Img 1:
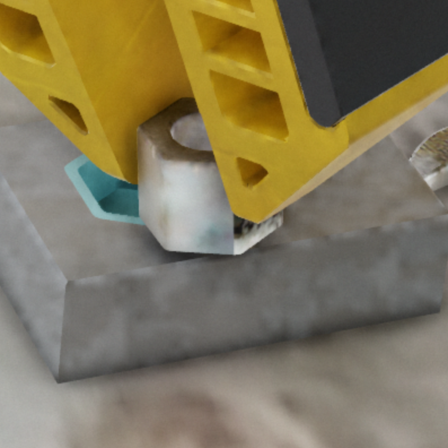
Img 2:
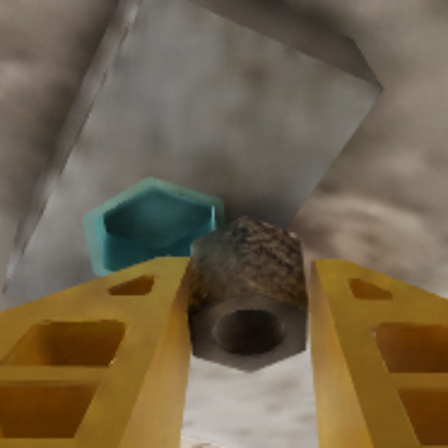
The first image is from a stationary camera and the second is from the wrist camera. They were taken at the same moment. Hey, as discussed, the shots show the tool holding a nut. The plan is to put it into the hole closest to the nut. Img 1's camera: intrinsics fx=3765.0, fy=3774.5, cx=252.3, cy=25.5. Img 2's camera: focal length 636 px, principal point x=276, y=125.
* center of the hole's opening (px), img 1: x=151, y=180
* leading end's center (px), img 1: x=210, y=218
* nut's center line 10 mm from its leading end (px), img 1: x=210, y=155
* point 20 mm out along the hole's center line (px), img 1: x=162, y=59
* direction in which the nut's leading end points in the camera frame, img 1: [0.00, 0.87, 0.49]
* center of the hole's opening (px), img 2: x=157, y=238
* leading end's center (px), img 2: x=247, y=261
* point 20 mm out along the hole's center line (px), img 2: x=160, y=342
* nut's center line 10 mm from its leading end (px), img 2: x=248, y=311
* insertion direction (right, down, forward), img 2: [-0.17, -0.55, 0.82]
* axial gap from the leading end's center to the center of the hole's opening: 2.9 mm
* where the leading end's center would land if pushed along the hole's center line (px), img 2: x=244, y=248
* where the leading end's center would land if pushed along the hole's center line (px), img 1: x=208, y=235
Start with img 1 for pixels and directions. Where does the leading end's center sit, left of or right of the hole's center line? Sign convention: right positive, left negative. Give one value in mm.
8.6
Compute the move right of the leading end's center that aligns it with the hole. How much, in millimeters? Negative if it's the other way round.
-8.6
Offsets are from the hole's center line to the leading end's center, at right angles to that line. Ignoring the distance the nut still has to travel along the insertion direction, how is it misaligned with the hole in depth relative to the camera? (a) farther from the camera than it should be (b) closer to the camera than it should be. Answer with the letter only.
b
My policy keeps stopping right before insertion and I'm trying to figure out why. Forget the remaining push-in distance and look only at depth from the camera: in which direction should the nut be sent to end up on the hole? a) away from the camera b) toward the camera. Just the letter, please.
a
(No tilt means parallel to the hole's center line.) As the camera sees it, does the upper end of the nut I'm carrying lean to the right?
No
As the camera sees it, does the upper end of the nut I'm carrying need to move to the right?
Yes
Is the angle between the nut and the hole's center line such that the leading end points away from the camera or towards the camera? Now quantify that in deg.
towards, 3.2°
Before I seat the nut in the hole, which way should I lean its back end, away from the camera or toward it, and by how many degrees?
Toward the camera, by 3.2 degrees.
